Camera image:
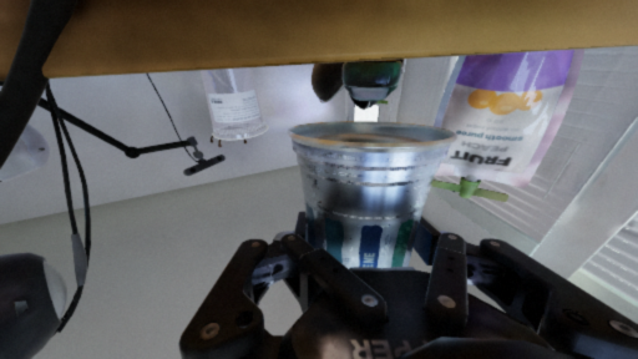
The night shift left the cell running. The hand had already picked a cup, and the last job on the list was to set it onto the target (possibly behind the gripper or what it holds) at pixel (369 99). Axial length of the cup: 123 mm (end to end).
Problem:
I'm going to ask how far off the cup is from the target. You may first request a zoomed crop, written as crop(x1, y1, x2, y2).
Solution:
crop(220, 30, 490, 300)
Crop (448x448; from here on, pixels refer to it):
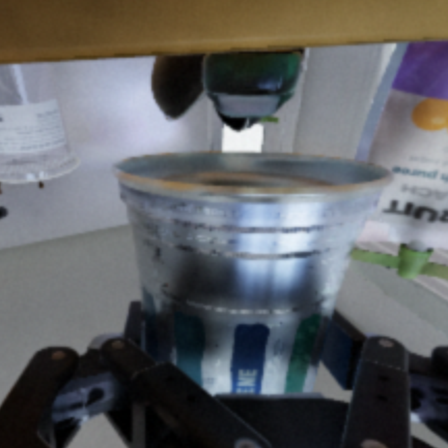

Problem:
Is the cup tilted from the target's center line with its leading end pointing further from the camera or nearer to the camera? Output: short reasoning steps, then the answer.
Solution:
Leading end at (241, 162)
50 mm back along its center line: (232, 283)
If it were straight, that would be at (232, 271)
The difference has a component of 13.2 px nearer to the camera
At about 1.37 px/mm, that's 13.2 / 1.37 = 9.6 mm
Its rear end leans asin(9.6 / 50) = 11° that way, so its leading end points further from the camera
Answer: Further
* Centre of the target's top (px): (247, 115)
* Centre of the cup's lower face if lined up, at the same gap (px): (243, 162)
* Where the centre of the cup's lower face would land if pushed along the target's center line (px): (245, 115)
